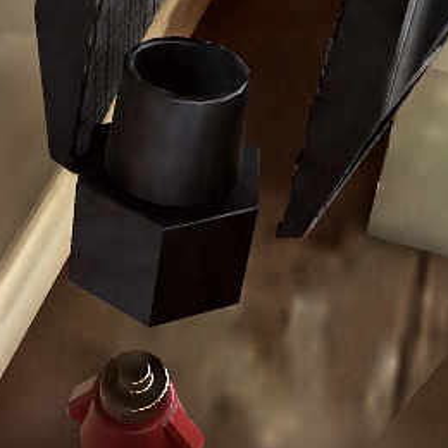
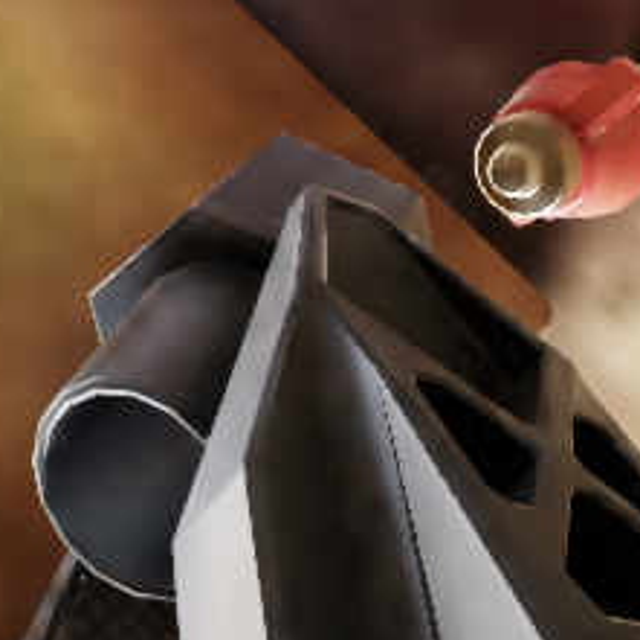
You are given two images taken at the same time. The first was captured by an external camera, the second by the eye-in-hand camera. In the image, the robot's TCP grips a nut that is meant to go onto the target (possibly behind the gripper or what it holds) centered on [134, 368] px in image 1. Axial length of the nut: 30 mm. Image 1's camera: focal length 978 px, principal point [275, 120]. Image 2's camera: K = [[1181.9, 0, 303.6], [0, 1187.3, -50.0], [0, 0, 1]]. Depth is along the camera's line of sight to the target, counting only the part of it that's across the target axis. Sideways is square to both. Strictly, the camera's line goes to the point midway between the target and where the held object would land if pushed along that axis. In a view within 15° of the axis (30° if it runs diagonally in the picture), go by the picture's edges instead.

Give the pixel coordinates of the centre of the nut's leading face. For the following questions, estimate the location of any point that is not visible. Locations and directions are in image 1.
[158, 261]

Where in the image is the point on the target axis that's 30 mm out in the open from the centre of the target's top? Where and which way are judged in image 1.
[135, 253]

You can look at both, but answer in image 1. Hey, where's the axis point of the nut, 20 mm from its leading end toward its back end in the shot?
[177, 136]

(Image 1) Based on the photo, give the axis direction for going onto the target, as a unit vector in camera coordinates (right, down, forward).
[-0.10, 0.70, 0.71]

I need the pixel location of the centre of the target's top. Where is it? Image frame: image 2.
[506, 174]

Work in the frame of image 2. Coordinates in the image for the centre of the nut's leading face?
[315, 273]

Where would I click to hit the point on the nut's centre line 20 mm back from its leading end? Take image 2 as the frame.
[207, 403]

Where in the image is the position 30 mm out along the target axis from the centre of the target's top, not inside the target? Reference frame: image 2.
[360, 247]

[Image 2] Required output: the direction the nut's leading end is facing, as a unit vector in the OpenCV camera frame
[0.37, -0.19, 0.91]

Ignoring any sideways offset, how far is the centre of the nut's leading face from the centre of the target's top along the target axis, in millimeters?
32 mm

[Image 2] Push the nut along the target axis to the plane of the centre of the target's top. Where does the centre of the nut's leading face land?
[477, 191]

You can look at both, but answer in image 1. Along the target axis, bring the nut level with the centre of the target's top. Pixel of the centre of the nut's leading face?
[154, 383]

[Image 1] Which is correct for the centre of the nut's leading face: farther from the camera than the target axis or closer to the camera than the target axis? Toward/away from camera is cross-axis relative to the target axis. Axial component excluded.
Closer

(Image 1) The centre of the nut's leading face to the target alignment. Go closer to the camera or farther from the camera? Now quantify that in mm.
3 mm farther

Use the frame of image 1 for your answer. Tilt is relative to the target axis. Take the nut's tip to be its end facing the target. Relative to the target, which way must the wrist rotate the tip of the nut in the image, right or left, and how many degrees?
Right, 5 degrees

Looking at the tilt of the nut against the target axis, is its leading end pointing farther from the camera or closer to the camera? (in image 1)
Closer

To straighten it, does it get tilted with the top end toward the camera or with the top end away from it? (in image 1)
Top toward

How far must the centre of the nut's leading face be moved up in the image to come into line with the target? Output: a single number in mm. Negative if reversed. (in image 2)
0
